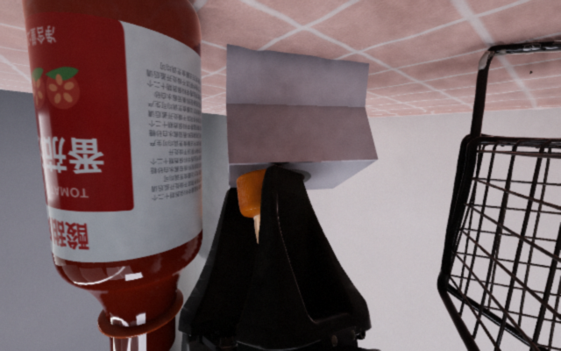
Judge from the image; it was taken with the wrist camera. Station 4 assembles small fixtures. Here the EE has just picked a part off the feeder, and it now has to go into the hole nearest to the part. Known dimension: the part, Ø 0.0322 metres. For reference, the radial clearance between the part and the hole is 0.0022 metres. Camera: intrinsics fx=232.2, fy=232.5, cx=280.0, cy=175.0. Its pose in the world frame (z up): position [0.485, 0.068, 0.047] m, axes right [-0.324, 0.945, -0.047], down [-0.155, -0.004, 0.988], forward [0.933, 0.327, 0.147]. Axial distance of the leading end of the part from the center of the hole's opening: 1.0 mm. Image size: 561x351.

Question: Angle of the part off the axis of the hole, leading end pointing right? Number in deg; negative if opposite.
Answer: -1

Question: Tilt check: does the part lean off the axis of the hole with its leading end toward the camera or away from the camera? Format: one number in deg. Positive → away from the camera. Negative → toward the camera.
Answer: 1

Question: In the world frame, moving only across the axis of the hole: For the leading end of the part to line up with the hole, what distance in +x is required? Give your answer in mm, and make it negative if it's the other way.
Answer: 8.0

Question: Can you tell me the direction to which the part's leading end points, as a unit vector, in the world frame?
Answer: [0.48, -0.02, -0.88]

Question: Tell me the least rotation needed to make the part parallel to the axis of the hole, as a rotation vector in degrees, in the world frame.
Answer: [1, 1, 0]

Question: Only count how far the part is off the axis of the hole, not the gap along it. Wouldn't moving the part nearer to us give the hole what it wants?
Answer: No

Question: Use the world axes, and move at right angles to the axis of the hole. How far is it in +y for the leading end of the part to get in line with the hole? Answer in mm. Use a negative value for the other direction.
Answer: 10.2
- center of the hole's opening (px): (276, 181)
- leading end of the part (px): (264, 178)
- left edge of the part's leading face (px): (236, 181)
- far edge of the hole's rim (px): (276, 188)
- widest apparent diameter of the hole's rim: 58 px
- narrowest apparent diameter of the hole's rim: 16 px
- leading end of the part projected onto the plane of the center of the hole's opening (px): (264, 176)
